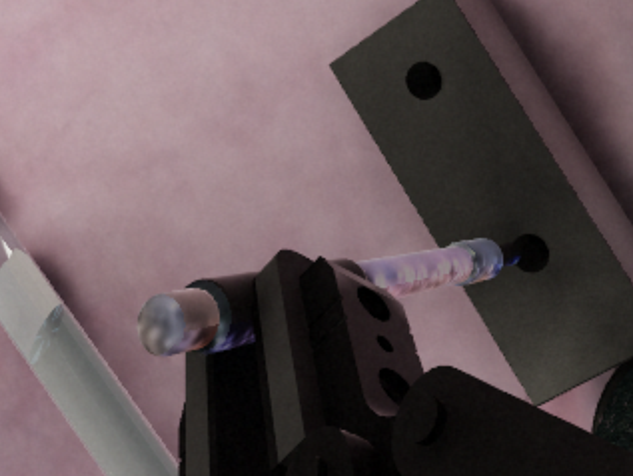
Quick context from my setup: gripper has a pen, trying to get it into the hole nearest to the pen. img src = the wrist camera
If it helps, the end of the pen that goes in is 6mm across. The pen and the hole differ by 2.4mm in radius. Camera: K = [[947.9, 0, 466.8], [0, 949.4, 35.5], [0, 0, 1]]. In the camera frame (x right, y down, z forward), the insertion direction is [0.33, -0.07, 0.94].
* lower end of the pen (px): (511, 253)
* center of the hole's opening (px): (529, 253)
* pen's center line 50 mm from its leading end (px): (435, 268)
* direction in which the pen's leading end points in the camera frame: [0.39, 0.14, 0.91]
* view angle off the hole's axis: 23 degrees
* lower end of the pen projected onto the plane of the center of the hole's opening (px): (513, 251)
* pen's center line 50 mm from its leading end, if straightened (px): (447, 317)
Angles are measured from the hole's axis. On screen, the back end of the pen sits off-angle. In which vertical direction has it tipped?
Up
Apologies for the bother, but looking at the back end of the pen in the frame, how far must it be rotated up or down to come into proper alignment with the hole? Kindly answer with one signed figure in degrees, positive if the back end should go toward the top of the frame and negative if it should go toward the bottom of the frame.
-12°
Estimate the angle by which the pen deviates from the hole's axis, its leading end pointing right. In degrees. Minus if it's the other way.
+4
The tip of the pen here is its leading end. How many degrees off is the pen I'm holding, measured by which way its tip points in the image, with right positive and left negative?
4°
